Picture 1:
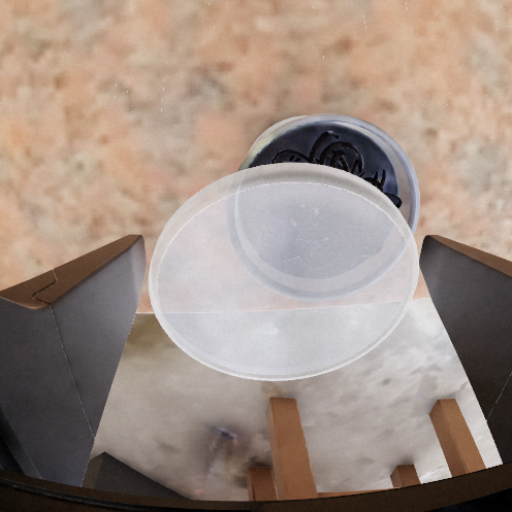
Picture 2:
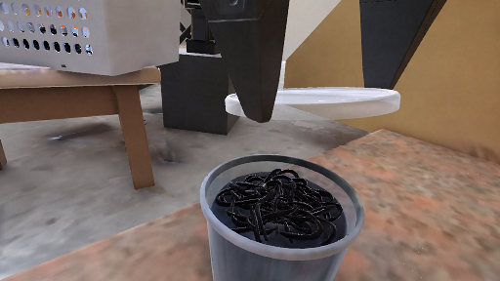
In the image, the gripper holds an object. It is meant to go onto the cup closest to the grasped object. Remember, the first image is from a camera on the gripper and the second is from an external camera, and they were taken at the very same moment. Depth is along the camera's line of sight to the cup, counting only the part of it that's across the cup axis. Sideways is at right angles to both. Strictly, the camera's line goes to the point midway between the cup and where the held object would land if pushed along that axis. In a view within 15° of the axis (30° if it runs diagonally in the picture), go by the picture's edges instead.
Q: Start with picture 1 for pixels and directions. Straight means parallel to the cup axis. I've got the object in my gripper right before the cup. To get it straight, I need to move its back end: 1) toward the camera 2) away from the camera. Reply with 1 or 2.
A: 1
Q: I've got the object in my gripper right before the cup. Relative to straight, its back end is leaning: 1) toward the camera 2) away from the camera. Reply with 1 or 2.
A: 2
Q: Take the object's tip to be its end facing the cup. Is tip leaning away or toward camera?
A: toward
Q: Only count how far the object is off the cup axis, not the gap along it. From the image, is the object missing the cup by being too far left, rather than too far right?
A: Yes
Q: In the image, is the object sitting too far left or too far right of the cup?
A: Left
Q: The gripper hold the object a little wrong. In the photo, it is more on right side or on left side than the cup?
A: Left side
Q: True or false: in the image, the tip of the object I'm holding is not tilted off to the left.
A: True
